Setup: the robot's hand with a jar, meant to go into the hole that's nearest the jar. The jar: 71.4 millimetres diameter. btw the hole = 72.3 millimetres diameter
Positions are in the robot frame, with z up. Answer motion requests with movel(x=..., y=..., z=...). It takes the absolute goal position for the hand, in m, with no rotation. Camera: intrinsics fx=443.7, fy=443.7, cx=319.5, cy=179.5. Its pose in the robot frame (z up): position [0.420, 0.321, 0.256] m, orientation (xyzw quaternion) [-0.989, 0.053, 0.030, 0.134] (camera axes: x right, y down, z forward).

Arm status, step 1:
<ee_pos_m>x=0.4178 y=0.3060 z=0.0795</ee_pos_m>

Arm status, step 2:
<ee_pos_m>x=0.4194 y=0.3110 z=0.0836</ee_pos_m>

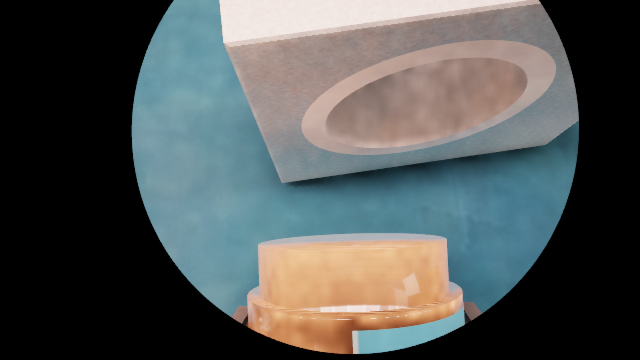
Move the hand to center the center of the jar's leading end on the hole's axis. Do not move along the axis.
movel(x=0.4528, y=0.3125, z=0.0832)
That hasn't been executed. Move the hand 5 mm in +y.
movel(x=0.4194, y=0.3160, z=0.0836)
